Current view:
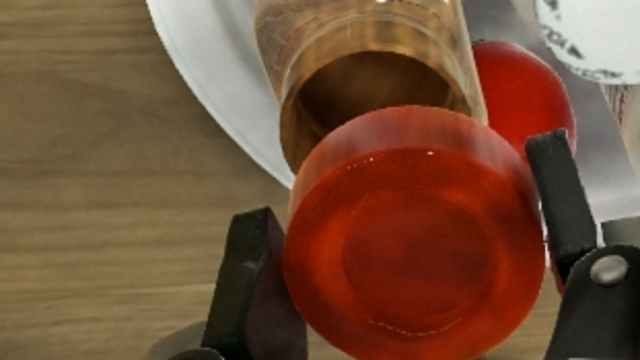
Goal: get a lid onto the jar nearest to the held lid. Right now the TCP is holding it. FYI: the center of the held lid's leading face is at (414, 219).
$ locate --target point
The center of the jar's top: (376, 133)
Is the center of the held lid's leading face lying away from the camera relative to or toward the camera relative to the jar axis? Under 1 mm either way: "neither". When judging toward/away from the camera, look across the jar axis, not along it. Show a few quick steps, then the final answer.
Leading end at (414, 219), jar at (376, 133)
Gap along the axis ≈ 21.6 mm
Pushed straight on, it lands at (409, 158)
Its miss has a component of 26.7 px away from the camera
Scale that way ≈ 4.55 px/mm
Offset = 26.7 / 4.55 = 5.9 mm
Answer: Away
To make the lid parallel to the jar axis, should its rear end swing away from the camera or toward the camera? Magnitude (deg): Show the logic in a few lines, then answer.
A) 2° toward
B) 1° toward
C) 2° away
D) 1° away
If it were straight, the lid would be seen about 33° from end-on
It's seen about 31° from end-on
Its rear end leans 33 - 31 = 2° toward the camera, so its leading end points away from the camera
Answer: C
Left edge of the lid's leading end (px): (288, 224)
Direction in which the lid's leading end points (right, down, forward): [-0.02, -0.49, 0.87]
